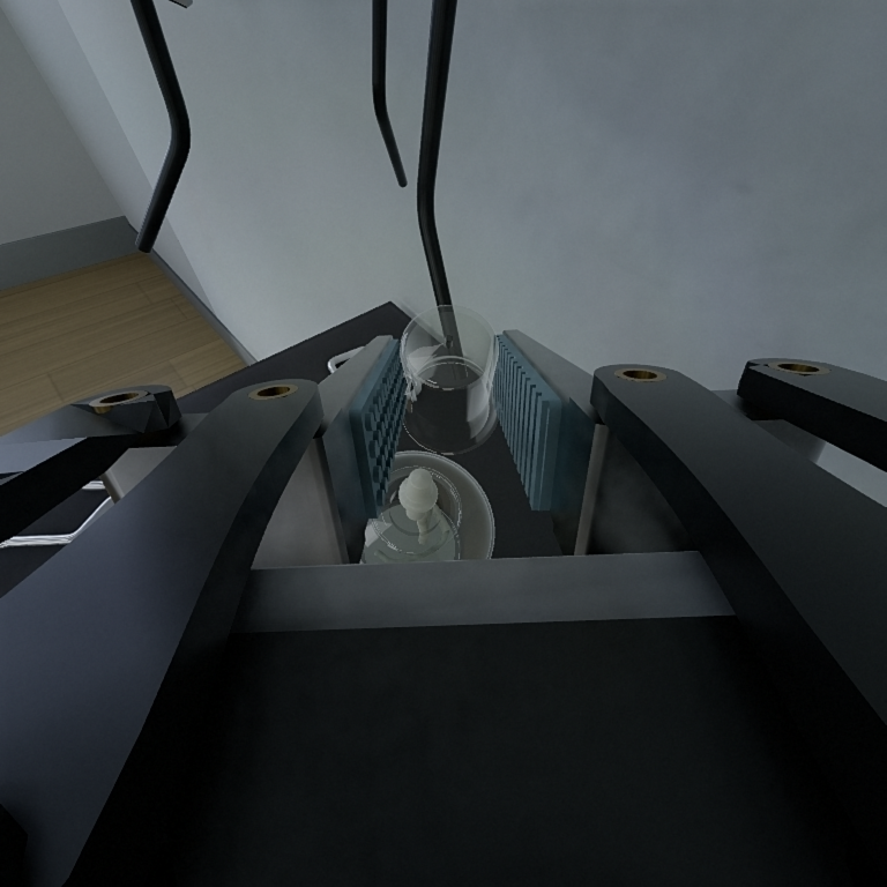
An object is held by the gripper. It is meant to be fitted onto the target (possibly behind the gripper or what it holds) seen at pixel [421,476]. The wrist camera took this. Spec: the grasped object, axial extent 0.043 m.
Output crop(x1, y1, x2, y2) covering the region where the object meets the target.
crop(320, 300, 570, 550)
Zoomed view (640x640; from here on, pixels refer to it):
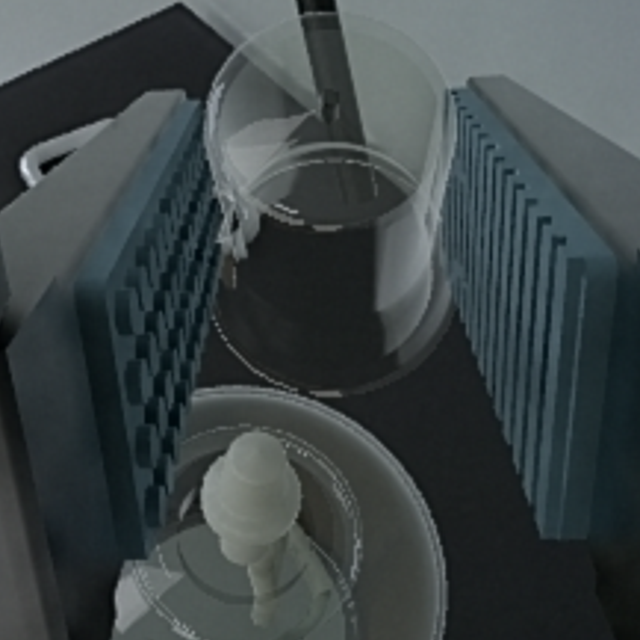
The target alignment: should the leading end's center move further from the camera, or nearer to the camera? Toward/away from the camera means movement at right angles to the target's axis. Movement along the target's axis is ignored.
nearer
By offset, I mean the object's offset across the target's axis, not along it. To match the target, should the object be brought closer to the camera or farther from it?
Closer
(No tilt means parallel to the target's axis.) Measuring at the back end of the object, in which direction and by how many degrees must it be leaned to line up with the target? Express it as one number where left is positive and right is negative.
-5.8°
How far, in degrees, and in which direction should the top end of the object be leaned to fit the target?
5.8° to the right
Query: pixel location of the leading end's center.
(332, 274)
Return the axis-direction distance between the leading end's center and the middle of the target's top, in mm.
38 mm
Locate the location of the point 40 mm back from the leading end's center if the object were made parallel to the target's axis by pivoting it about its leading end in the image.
(387, 30)
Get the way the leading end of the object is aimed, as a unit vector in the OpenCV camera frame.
[0.03, 0.28, 0.96]
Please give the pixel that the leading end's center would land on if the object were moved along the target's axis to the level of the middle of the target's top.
(302, 409)
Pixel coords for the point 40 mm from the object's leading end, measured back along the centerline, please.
(329, 114)
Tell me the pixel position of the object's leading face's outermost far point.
(349, 161)
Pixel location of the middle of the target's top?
(258, 452)
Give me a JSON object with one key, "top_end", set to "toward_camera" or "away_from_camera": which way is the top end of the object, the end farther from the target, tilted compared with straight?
{"top_end": "toward_camera"}
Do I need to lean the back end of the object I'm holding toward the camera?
No.
